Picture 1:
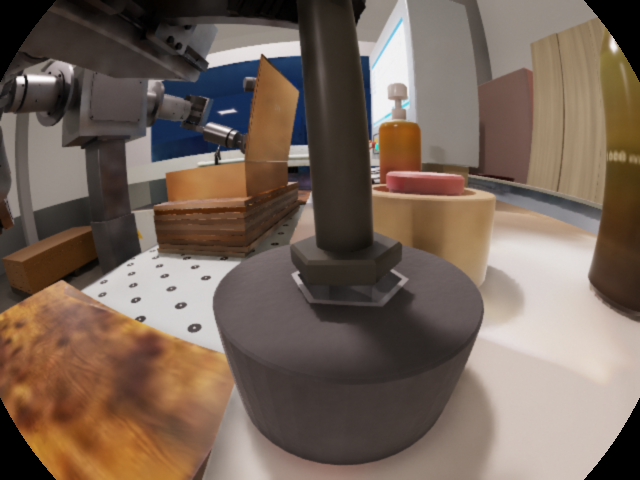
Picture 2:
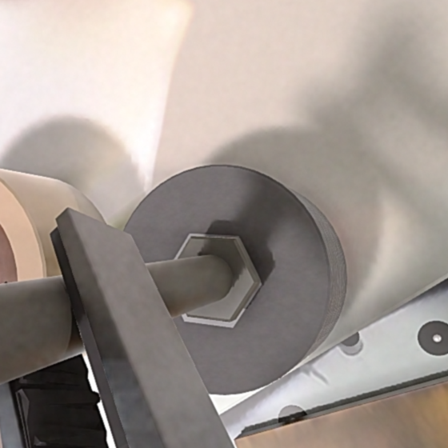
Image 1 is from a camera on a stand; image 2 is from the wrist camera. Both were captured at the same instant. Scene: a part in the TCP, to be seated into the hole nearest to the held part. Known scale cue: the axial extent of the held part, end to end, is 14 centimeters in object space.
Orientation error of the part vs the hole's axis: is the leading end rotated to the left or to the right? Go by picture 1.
Right
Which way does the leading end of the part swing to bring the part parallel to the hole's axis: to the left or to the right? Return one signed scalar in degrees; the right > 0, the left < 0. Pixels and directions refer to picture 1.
-3
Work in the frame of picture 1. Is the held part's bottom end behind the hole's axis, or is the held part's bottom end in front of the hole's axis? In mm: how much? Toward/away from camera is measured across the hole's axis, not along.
In front, 4.8 mm
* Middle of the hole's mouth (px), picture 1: [349, 277]
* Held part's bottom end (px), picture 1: [345, 264]
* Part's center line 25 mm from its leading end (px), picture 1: [341, 181]
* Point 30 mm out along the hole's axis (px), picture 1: [351, 185]
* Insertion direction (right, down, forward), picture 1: [0.02, 0.96, 0.30]
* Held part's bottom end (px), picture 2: [216, 277]
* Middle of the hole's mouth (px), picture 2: [210, 279]
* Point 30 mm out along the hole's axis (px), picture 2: [178, 282]
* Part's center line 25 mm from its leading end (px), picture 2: [191, 282]
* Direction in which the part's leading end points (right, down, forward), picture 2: [0.43, -0.05, 0.90]
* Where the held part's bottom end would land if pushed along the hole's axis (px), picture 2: [222, 276]
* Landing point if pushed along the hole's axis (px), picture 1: [345, 283]
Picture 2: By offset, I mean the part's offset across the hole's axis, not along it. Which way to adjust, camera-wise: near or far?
Far.
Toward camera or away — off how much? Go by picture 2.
4.9 mm toward the camera.
